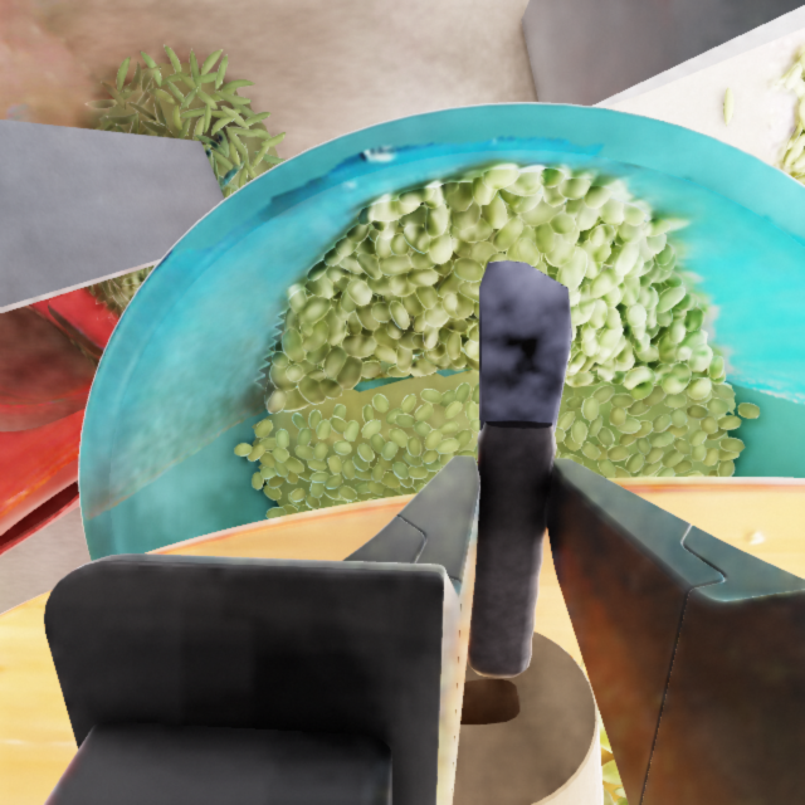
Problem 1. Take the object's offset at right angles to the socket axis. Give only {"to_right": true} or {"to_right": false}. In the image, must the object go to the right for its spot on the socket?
{"to_right": false}
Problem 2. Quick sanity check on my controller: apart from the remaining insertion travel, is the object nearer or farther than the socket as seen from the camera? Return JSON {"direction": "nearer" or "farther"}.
{"direction": "farther"}
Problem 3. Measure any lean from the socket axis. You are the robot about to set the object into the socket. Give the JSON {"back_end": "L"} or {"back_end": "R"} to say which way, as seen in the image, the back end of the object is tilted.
{"back_end": "R"}
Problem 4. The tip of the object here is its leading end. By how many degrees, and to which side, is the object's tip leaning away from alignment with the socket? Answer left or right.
10 degrees, left
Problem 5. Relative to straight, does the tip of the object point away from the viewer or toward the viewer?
away
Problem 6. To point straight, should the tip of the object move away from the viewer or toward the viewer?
toward
